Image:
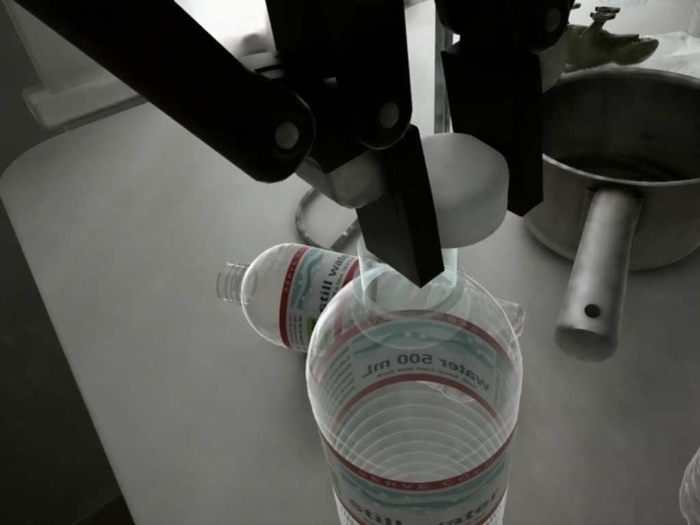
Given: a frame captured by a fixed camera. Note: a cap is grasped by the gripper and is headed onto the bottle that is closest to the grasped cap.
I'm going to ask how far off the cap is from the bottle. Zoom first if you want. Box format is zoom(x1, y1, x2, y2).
zoom(310, 110, 630, 430)
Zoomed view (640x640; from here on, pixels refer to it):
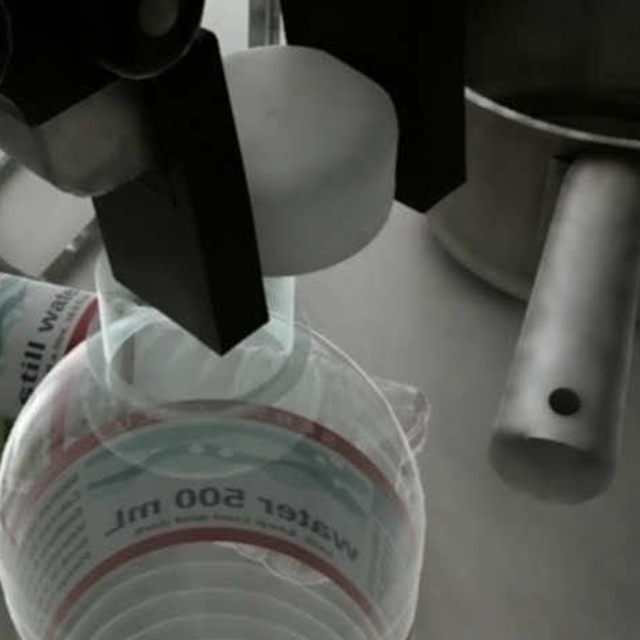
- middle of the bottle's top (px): (197, 333)
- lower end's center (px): (274, 189)
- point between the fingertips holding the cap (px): (294, 237)
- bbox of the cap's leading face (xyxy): [158, 111, 393, 276]
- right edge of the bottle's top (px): (312, 331)
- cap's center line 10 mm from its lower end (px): (274, 125)
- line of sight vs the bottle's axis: 46 deg
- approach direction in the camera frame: [0.10, 0.74, 0.67]
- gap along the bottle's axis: 17.8 mm
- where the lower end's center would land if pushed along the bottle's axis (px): (273, 300)
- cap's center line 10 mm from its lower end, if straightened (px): (275, 117)
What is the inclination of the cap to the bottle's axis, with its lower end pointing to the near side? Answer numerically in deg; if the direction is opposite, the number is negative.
-8
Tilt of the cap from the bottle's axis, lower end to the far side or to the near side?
far side
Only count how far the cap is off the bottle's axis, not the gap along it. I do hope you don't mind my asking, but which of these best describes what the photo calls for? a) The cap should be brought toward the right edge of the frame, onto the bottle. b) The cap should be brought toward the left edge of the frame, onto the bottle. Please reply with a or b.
b
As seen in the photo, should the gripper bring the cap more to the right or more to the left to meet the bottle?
It should bring it more to the left.
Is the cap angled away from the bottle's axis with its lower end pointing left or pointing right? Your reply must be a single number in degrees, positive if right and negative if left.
1
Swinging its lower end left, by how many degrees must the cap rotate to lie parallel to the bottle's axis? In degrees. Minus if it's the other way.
1
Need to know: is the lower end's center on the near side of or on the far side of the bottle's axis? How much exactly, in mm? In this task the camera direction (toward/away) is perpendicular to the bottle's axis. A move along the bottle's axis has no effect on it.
6.0 mm to the far side
